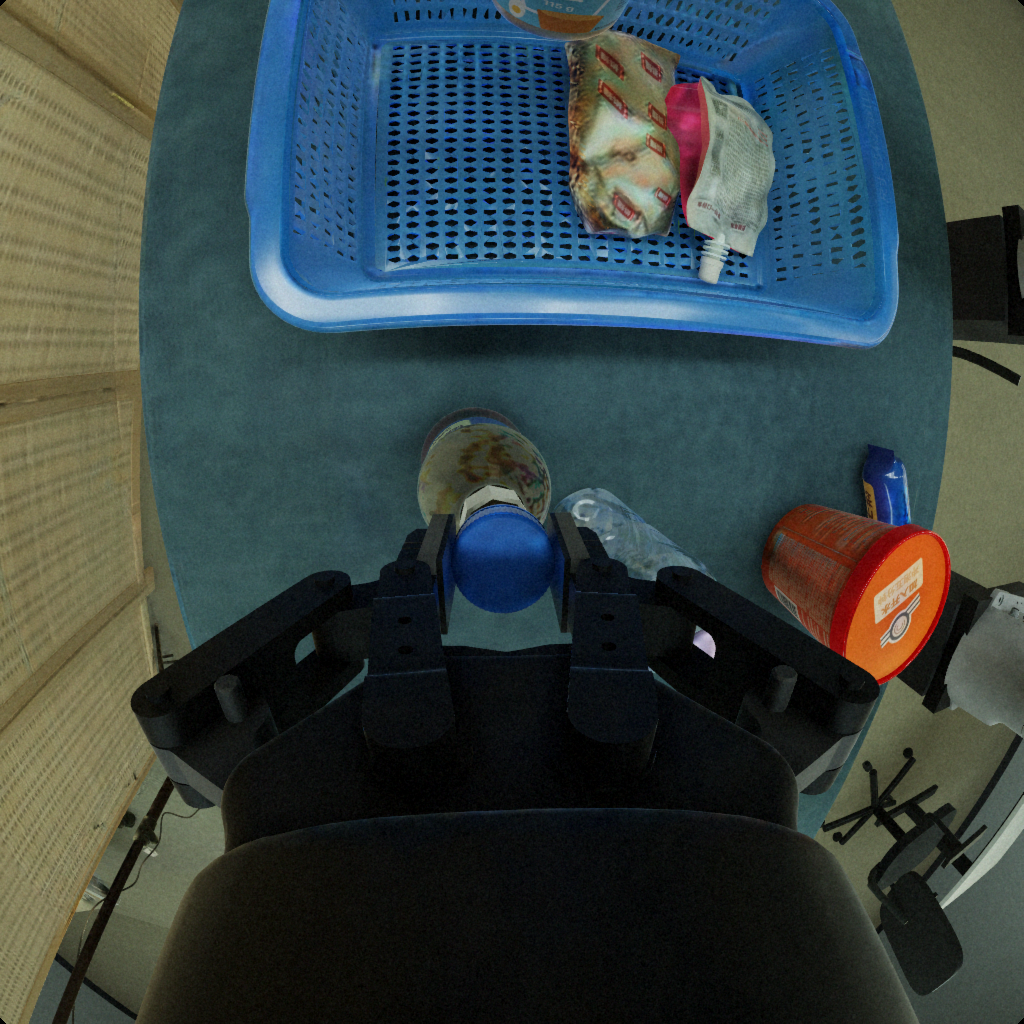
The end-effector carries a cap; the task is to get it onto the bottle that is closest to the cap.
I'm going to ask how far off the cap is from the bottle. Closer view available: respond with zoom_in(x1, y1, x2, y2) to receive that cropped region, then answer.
zoom_in(400, 470, 560, 630)
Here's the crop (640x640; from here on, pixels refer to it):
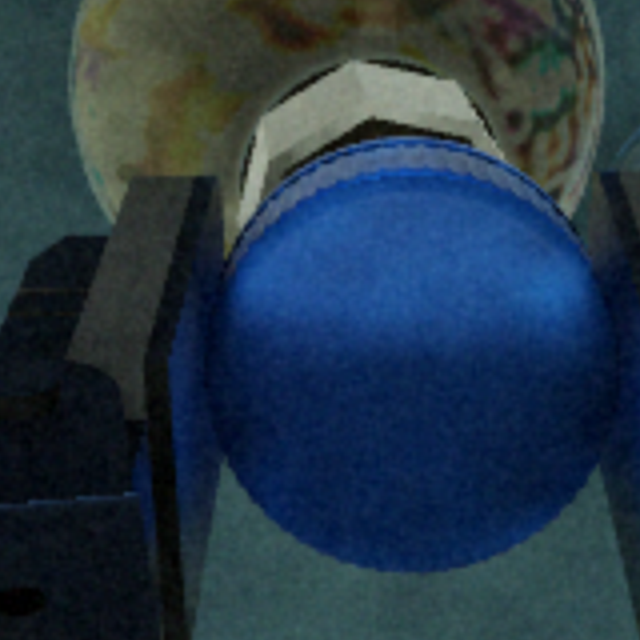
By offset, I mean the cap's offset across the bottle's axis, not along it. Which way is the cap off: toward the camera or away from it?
Away from the camera, 2.7 mm.
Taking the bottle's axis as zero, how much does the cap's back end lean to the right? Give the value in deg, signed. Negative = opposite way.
-2
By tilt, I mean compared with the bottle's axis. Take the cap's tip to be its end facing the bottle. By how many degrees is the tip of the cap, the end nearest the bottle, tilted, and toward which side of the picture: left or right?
2° to the right
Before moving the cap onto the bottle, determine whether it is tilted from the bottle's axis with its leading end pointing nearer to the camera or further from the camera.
Further
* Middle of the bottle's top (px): [390, 242]
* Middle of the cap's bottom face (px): [408, 329]
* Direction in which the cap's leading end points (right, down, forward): [-0.04, -0.12, 0.99]
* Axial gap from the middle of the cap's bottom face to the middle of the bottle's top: 13.3 mm
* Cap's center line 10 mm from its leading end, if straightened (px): [423, 377]
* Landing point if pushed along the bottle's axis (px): [390, 274]
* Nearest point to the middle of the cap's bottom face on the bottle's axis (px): [408, 295]
